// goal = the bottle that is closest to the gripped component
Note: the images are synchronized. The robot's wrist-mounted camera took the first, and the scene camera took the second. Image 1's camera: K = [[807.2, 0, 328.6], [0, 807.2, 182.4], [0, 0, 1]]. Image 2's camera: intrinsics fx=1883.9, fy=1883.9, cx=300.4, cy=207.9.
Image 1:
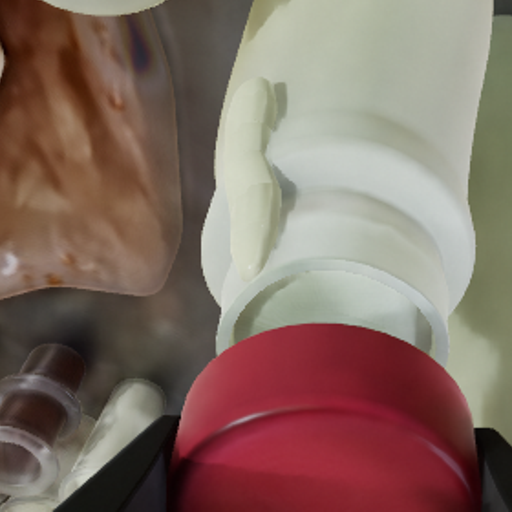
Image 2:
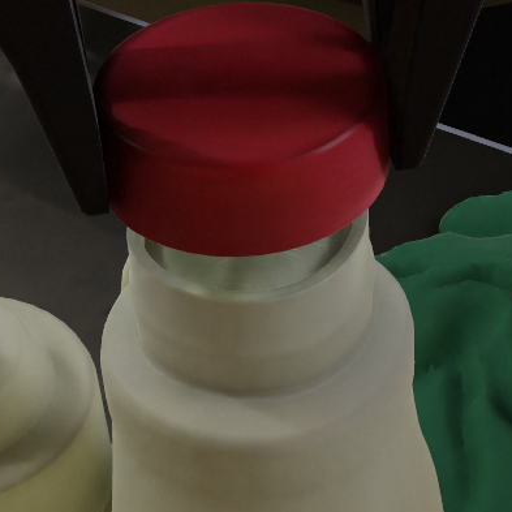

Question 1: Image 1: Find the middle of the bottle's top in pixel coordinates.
(328, 352)
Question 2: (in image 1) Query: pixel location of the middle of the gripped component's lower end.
(326, 436)
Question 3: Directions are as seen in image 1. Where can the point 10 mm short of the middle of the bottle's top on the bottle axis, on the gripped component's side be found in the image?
(324, 405)
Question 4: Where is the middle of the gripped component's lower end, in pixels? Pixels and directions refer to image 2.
(244, 163)
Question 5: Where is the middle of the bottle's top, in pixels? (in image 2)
(243, 215)
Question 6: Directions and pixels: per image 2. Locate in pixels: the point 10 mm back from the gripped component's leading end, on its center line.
(239, 101)
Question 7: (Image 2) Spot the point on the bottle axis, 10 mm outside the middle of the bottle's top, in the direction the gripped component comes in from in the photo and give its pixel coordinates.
(238, 159)
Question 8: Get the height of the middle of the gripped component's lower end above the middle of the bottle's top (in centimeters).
1.21 cm
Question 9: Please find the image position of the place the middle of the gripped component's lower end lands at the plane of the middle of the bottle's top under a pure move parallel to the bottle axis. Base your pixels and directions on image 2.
(250, 232)
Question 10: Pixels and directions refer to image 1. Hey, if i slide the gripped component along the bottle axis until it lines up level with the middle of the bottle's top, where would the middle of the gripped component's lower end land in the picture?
(330, 370)
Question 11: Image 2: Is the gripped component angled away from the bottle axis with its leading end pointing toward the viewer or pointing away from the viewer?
toward
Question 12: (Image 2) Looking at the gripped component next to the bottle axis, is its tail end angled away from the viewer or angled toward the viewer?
away
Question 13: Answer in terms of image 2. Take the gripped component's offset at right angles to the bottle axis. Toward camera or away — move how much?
3.5 mm away from the camera.
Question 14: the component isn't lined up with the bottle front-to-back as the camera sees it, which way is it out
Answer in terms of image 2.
forward, toward the camera
